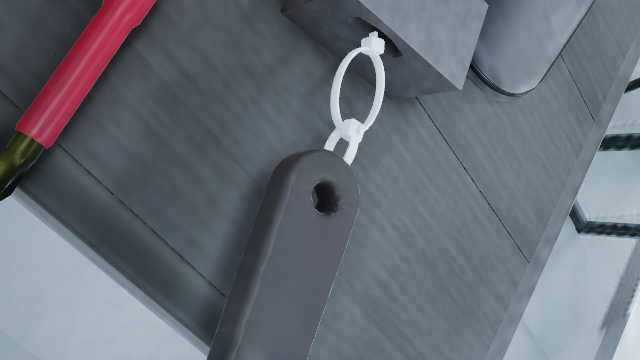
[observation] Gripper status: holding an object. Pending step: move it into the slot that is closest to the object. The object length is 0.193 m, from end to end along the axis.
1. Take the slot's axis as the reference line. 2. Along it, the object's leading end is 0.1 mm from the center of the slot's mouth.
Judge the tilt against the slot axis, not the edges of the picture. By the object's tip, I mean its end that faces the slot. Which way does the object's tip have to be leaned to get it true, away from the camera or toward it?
Toward

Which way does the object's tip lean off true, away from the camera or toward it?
Away

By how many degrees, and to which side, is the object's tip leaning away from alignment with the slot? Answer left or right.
1.6 degrees, left

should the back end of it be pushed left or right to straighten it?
left

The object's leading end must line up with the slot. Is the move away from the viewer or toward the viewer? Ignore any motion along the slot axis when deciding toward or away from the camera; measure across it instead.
Away

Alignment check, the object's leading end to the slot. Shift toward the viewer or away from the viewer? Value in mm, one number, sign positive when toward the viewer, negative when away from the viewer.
-1.8
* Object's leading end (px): (376, 34)
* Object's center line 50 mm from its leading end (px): (316, 215)
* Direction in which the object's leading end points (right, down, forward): [0.31, -0.90, 0.30]
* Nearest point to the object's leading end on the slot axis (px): (375, 38)
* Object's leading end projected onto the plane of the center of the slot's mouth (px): (376, 34)
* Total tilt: 2.3°
